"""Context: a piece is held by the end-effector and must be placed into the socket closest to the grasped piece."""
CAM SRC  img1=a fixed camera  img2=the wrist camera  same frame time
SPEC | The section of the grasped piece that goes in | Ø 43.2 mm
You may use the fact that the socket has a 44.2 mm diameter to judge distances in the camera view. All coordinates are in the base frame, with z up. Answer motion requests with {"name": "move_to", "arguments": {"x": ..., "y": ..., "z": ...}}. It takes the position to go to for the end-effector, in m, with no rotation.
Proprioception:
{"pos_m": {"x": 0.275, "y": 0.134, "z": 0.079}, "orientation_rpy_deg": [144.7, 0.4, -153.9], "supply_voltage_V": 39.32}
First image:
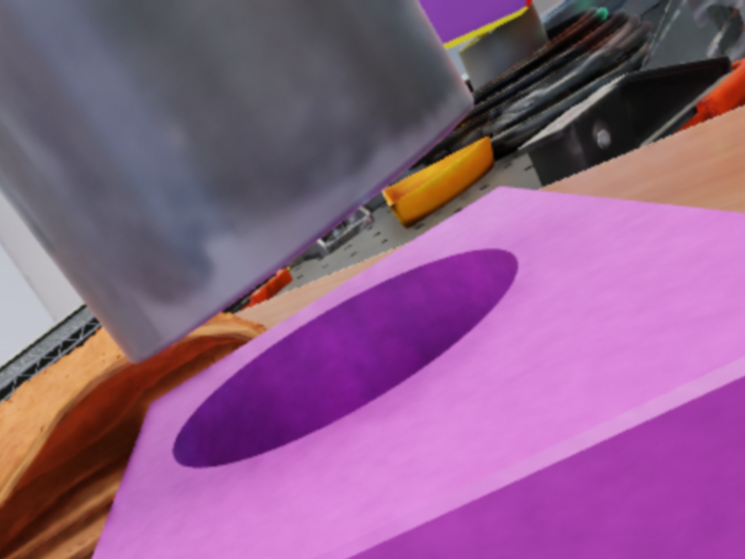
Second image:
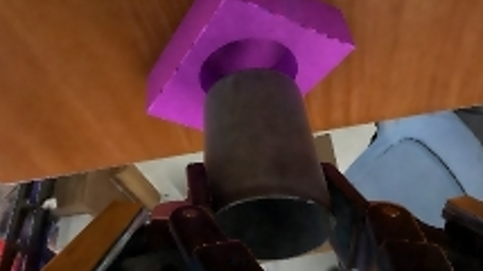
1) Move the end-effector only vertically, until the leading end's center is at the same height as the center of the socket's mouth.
{"name": "move_to", "arguments": {"x": 0.275, "y": 0.134, "z": 0.065}}
